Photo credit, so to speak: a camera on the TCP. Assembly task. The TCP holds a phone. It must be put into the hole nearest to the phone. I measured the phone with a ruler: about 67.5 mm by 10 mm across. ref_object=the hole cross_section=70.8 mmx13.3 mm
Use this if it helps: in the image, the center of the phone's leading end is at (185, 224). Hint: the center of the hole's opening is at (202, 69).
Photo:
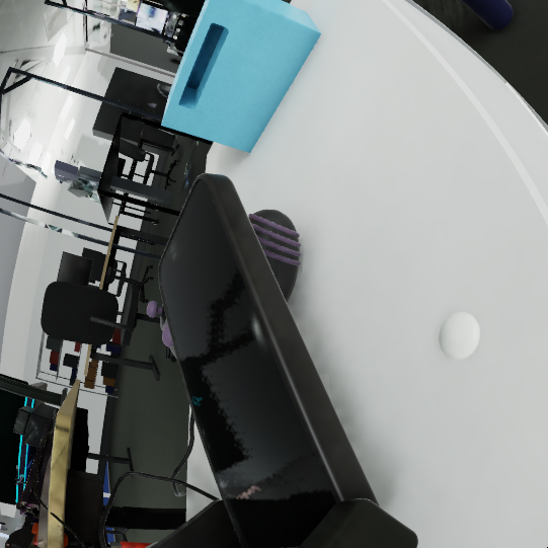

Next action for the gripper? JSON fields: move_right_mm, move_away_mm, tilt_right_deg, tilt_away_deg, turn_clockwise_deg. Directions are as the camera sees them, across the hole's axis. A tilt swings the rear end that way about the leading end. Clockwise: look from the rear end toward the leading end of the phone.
{"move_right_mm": 0.0, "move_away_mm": 0.4, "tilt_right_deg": -17, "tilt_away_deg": 2, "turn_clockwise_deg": -1}
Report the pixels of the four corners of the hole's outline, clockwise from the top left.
(211, 22), (230, 29), (194, 110), (178, 104)
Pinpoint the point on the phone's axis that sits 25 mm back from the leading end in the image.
(200, 278)
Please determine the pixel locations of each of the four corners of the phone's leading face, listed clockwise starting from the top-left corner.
(197, 170), (221, 173), (176, 264), (157, 264)
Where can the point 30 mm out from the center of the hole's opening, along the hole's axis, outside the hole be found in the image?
(199, 89)
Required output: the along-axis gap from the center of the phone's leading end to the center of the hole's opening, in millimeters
136
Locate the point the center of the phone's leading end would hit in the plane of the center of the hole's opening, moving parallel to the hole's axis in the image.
(202, 68)
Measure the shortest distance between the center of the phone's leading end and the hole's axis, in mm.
0
